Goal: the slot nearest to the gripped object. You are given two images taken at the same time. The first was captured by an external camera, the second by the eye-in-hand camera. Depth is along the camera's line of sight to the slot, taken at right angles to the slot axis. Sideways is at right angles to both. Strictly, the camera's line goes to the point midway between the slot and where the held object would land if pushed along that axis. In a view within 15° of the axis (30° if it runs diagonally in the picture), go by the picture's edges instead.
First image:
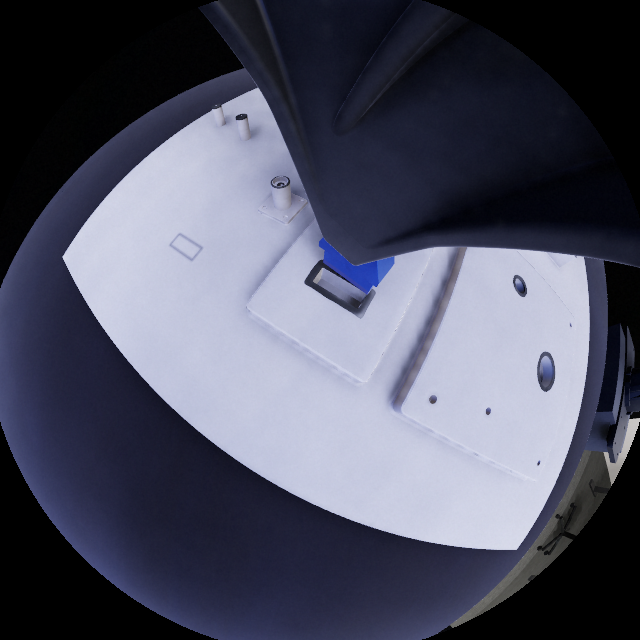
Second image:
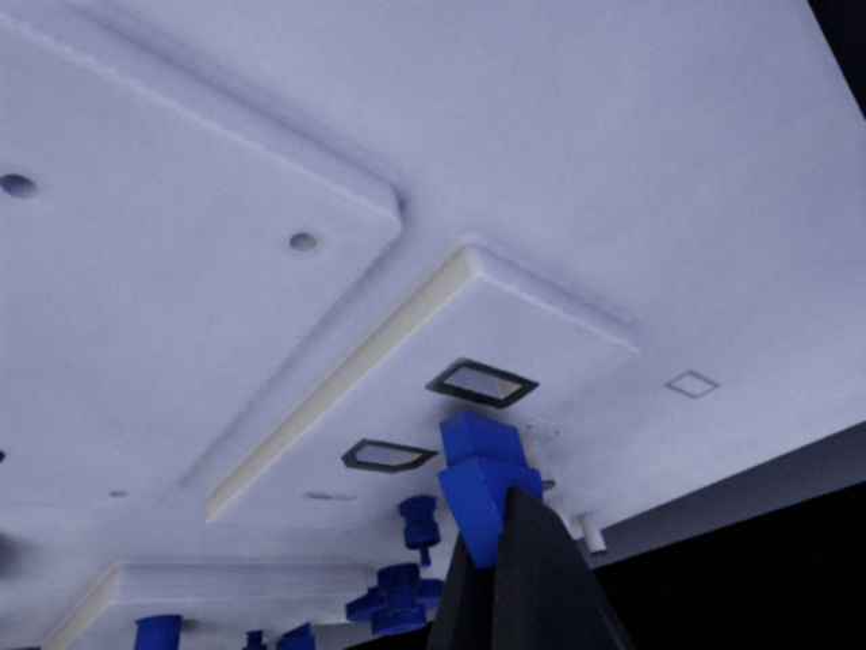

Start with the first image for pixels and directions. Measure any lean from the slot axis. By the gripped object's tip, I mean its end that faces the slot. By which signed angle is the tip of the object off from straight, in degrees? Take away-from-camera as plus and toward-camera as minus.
-3°
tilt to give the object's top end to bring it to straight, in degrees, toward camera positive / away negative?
+3°
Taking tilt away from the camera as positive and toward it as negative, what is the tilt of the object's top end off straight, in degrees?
+3°
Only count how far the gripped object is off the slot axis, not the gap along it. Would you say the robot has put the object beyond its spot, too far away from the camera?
Yes
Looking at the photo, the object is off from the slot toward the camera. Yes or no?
No
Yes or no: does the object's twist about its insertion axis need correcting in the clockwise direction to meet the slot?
No
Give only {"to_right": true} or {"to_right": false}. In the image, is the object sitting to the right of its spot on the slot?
{"to_right": true}
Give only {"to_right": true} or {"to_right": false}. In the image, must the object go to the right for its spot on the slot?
{"to_right": false}
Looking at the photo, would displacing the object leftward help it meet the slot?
Yes
